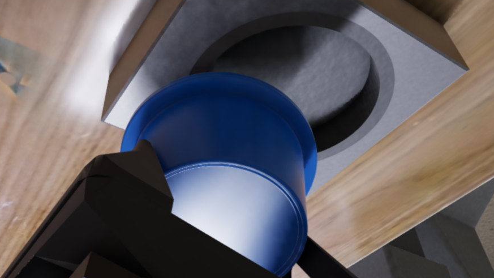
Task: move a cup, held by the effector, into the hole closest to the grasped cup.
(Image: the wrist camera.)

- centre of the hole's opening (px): (287, 101)
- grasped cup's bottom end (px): (218, 159)
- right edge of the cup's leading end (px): (315, 149)
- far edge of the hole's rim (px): (290, 158)
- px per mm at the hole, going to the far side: 1.6
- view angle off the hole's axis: 44.0°
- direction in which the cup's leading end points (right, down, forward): [0.03, -0.49, 0.87]
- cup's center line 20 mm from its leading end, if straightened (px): (219, 198)
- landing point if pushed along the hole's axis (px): (216, 110)
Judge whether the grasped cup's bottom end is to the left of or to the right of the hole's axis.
left
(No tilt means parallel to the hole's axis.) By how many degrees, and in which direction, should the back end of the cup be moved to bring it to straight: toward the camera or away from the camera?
16.2°, away from the camera
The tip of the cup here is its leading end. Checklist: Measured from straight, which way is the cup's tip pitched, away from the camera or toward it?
The tip is pitched 16.2° away from the camera.
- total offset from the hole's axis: 33 mm
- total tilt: 16.2°
